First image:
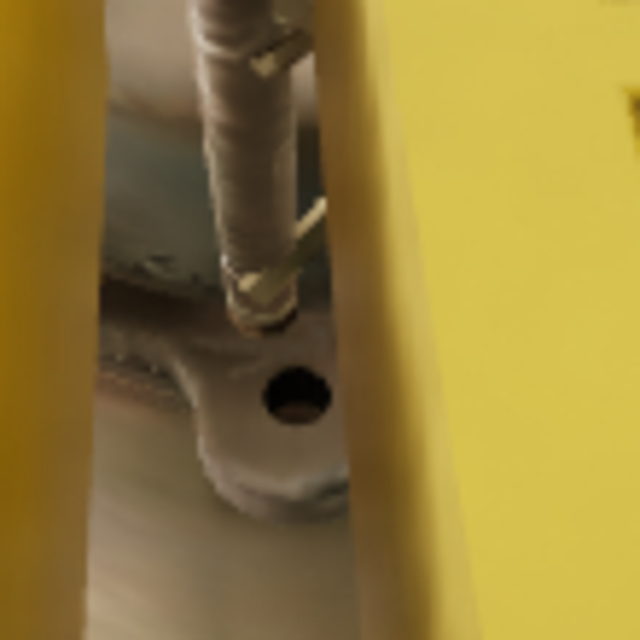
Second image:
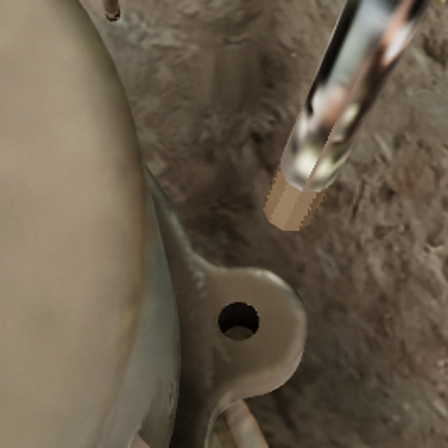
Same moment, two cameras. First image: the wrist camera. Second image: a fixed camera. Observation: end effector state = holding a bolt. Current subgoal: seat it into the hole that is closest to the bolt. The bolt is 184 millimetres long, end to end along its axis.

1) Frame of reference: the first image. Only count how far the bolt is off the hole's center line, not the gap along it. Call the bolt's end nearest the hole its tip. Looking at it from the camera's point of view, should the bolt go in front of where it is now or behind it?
behind
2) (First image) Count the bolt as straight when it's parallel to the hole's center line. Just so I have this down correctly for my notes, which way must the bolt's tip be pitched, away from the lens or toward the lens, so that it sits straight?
Toward
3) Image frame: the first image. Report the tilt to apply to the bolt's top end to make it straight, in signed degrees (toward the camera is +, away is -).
-11°
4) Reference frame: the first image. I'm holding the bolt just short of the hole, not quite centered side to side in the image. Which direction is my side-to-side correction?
Rightward.
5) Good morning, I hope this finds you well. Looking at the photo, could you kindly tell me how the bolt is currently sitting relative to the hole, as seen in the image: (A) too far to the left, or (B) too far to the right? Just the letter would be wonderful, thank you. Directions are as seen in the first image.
A
